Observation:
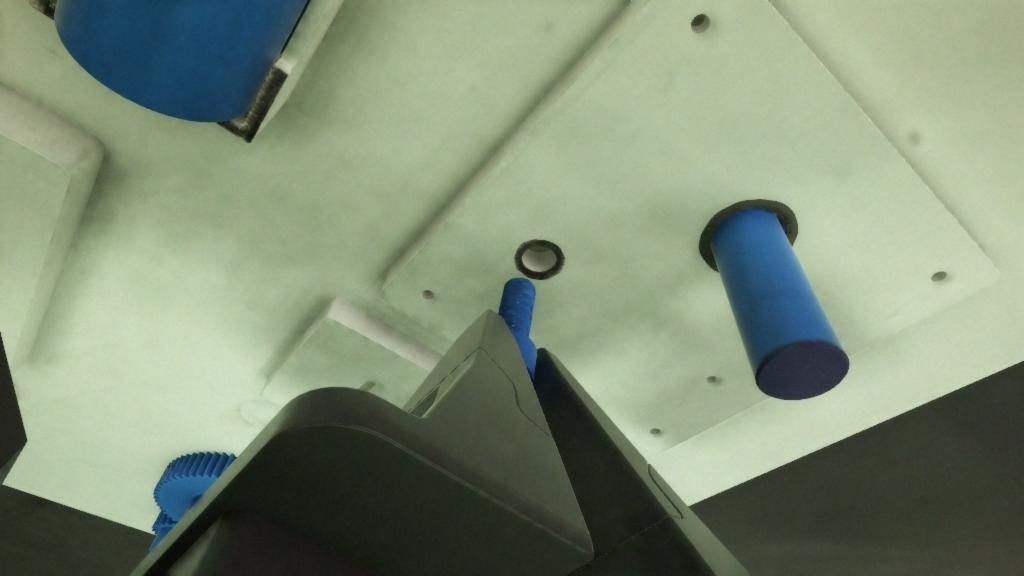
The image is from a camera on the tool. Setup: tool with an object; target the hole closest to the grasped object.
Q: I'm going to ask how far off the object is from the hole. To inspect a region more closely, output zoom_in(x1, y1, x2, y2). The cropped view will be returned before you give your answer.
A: zoom_in(460, 210, 610, 360)
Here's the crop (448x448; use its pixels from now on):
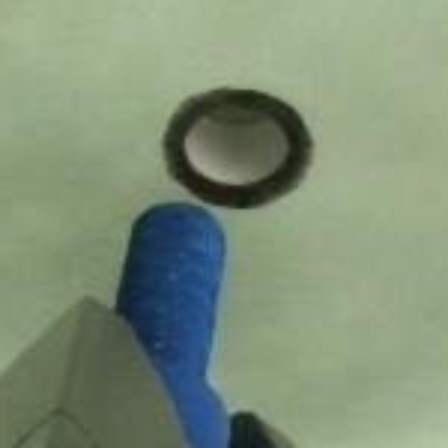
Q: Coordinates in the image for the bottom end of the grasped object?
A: [178, 238]
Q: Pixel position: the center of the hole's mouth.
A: [236, 149]
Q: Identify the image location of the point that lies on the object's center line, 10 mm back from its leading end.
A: [163, 322]
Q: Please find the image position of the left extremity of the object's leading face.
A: [130, 233]
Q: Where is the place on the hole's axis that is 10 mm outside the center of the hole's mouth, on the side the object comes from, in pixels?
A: [233, 228]
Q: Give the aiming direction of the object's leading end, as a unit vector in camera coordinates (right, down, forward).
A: [0.13, -0.64, 0.76]
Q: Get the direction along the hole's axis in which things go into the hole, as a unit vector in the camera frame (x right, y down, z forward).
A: [0.06, -0.66, 0.75]
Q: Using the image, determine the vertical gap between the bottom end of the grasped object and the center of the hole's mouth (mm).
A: 7.8
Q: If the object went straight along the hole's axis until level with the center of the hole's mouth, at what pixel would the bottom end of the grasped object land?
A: [183, 178]
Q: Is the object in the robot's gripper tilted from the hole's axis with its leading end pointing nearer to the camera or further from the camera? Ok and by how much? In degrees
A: 1° further
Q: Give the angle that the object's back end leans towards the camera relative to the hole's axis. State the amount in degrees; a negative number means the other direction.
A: 1
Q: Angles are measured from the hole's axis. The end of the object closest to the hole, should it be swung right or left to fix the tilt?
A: It should be swung left.
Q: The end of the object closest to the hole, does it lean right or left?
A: It leans right.
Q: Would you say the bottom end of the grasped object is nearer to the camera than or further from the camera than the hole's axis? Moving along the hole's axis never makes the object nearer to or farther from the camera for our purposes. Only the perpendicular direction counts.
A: Further
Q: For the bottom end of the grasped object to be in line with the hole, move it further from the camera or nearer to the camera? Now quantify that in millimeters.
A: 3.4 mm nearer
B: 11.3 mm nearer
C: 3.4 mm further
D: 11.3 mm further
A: A
